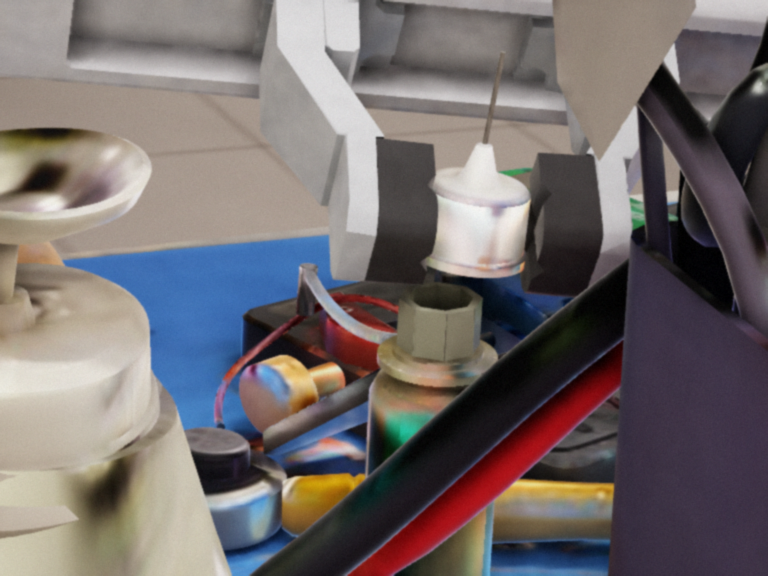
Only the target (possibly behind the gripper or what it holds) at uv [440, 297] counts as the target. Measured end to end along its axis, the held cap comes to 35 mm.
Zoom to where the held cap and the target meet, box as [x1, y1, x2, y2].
[240, 0, 670, 430]
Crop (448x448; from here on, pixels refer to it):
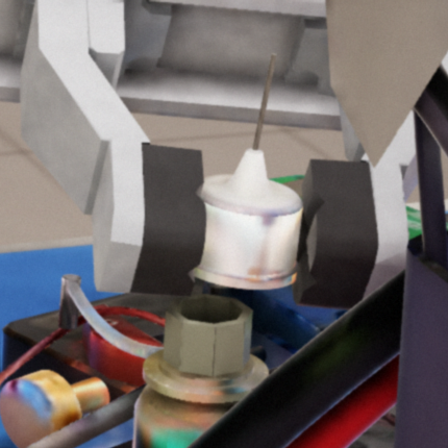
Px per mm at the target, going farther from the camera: 2.4
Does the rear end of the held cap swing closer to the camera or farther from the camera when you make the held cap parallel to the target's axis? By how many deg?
Closer, 1°
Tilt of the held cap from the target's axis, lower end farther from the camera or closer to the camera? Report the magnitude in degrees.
Closer, 1°
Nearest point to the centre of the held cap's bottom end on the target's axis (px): [211, 272]
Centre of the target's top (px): [209, 310]
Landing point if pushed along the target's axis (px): [234, 303]
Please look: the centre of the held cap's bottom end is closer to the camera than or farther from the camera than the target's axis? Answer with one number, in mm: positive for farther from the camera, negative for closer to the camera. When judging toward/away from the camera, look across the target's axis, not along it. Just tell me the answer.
3.5
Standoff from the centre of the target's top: 6.4 mm
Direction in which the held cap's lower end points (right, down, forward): [-0.13, 0.92, 0.36]
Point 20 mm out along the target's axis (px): [216, 190]
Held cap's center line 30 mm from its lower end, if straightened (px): [247, 84]
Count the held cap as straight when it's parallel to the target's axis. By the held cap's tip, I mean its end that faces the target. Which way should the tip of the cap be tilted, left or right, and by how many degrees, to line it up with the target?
Right, 5 degrees
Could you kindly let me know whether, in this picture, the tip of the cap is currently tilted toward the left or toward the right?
The tip is tilted toward the left.
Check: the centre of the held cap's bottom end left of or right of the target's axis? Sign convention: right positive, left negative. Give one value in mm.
3.9
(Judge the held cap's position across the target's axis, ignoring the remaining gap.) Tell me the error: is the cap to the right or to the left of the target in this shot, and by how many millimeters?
To the right, 3.9 millimeters
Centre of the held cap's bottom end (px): [236, 266]
